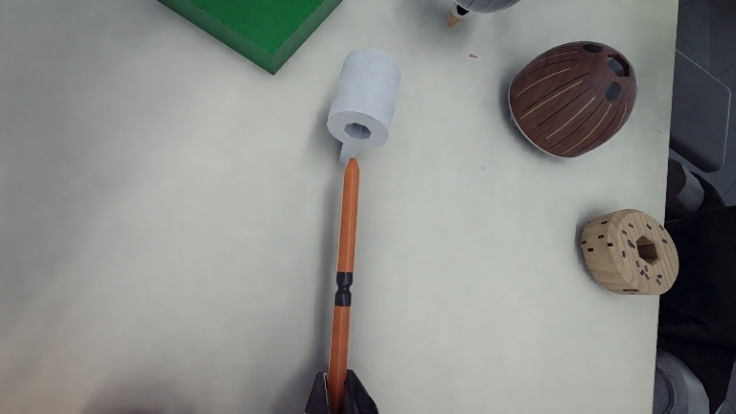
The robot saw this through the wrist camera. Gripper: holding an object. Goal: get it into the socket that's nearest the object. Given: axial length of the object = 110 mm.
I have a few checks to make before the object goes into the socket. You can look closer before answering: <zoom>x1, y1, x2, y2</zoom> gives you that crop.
<zoom>280, 80, 420, 220</zoom>
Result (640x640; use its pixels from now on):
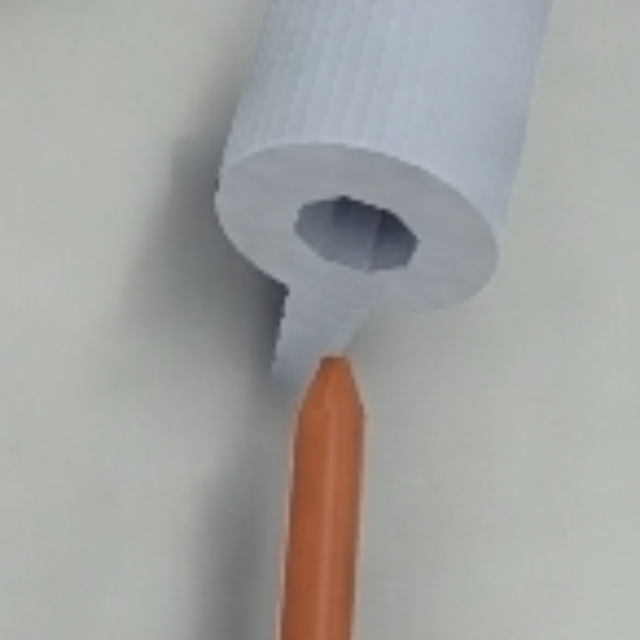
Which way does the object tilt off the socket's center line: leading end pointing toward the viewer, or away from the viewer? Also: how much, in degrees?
Toward, 6 degrees
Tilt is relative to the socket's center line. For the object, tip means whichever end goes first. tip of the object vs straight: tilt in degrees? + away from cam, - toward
-6°
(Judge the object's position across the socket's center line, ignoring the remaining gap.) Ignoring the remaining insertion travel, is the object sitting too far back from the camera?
Yes.
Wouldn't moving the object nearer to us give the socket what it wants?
Yes
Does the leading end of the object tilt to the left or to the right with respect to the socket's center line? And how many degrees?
Left, 9 degrees
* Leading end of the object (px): (334, 360)
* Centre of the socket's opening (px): (356, 236)
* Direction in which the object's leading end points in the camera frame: [0.06, -0.98, 0.20]
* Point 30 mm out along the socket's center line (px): (284, 526)
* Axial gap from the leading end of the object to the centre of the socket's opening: 9.9 mm
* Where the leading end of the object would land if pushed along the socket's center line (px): (356, 272)
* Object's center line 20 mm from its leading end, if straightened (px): (288, 550)
